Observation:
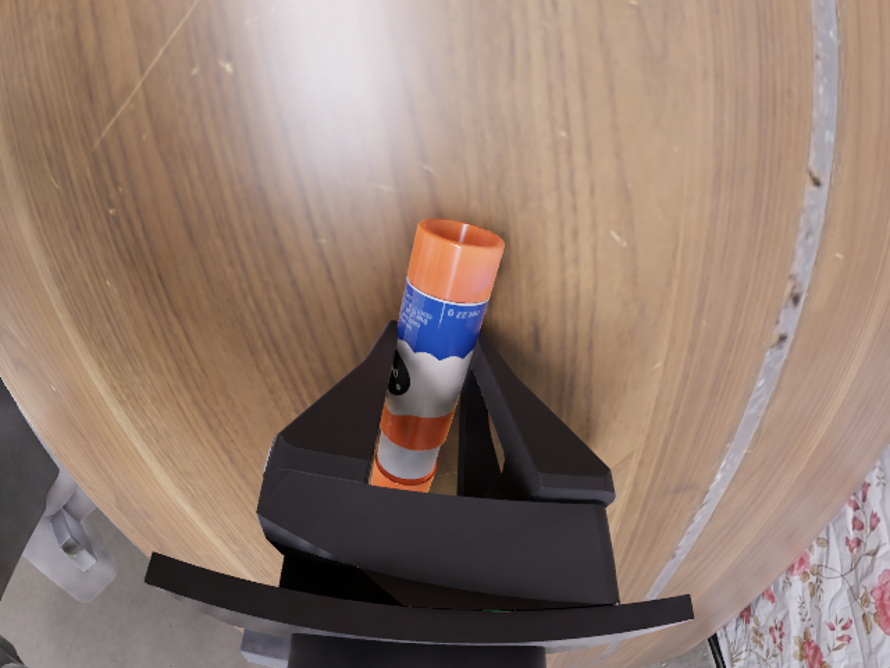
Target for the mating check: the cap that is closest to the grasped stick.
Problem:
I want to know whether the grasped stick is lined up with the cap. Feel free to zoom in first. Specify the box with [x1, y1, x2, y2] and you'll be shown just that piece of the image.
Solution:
[270, 270, 560, 560]
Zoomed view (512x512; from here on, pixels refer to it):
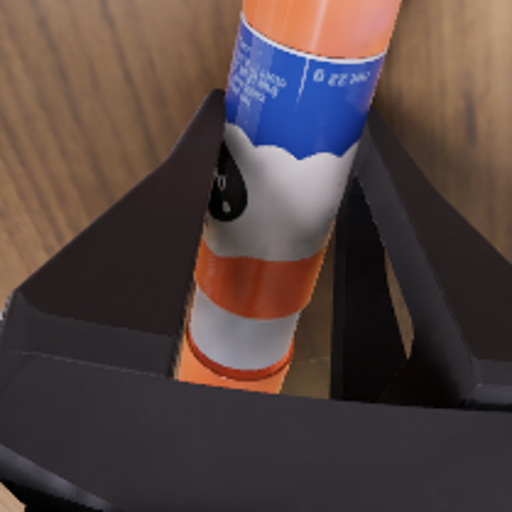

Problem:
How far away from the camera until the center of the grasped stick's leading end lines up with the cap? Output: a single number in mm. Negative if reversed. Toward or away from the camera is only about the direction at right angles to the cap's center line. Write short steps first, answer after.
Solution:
Leading end at [240, 331], cap at [240, 337]
Gap along the axis ≈ 7.2 mm
Pushed straight in, it lands at [235, 349]
Its miss has a component of 13.2 px closer to the camera
Scale that way ≈ 3.08 px/mm
Offset = 13.2 / 3.08 = 4.3 mm
Final answer: +4.3

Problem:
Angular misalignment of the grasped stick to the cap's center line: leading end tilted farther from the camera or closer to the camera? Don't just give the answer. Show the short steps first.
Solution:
If it were straight, the grasped stick would be seen about 41° from end-on
It's seen about 44° from end-on
Its tail end leans 44 - 41 = 3° farther from the camera, so its leading end points closer to the camera
Final answer: Closer
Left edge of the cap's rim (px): [190, 323]
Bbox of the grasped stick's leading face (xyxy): [189, 295, 290, 370]
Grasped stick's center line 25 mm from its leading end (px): [259, 253]
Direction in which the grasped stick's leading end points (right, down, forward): [-0.22, 0.85, 0.48]
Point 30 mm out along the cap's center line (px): [263, 251]
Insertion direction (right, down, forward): [-0.23, 0.82, 0.52]
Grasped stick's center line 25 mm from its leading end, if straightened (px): [260, 256]
